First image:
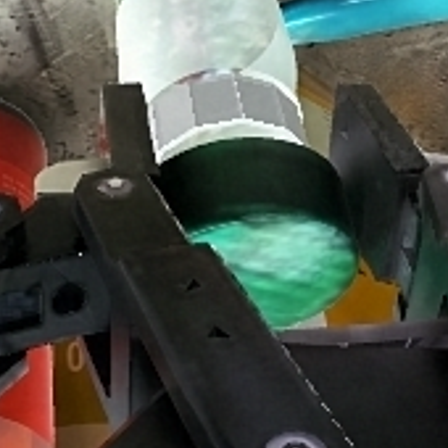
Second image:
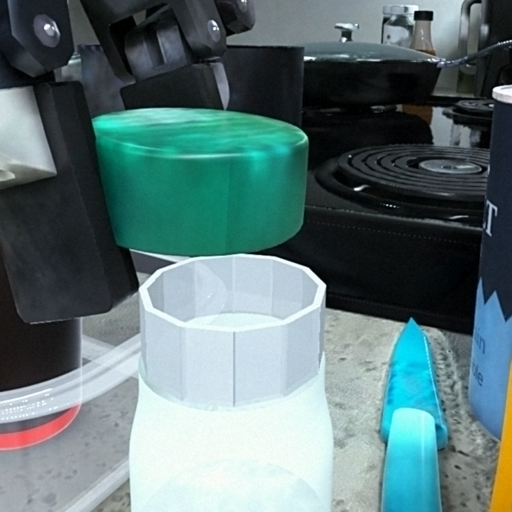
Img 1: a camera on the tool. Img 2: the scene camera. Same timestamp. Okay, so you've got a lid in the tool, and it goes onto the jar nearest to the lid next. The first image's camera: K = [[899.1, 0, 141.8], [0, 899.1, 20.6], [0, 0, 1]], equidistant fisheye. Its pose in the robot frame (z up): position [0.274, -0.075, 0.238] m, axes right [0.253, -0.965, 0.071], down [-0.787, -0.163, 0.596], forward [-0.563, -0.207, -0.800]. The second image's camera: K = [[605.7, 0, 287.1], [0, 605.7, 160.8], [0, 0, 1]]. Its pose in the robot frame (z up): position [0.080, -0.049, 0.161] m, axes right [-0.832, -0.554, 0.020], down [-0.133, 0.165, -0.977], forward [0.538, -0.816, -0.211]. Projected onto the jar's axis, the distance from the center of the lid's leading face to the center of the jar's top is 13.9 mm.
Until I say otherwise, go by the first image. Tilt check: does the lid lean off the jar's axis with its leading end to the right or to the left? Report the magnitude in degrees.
Right, 0.9°
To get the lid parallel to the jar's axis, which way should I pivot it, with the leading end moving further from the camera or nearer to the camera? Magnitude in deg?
Further, 3.6°
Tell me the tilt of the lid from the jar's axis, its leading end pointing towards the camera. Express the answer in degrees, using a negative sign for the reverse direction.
3.6
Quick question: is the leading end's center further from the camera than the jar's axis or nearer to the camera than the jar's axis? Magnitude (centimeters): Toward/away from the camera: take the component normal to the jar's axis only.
Nearer, 0.78 cm
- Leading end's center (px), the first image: (236, 207)
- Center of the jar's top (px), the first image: (228, 182)
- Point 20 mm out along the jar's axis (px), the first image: (242, 257)
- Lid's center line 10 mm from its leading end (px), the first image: (243, 250)
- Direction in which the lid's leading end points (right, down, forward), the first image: [-0.07, -0.65, 0.76]
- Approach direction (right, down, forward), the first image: [-0.07, -0.60, 0.80]
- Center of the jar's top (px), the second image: (233, 286)
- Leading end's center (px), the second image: (194, 215)
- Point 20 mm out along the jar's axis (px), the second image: (233, 187)
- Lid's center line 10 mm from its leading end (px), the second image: (197, 165)
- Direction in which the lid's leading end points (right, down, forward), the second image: [-0.08, 0.97, 0.23]
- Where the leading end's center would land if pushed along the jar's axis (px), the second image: (195, 282)
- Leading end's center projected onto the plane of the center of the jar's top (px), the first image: (226, 156)
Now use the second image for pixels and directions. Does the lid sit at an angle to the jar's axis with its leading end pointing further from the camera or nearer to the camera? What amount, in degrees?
Further, 1.8°
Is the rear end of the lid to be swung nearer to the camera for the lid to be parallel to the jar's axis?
No
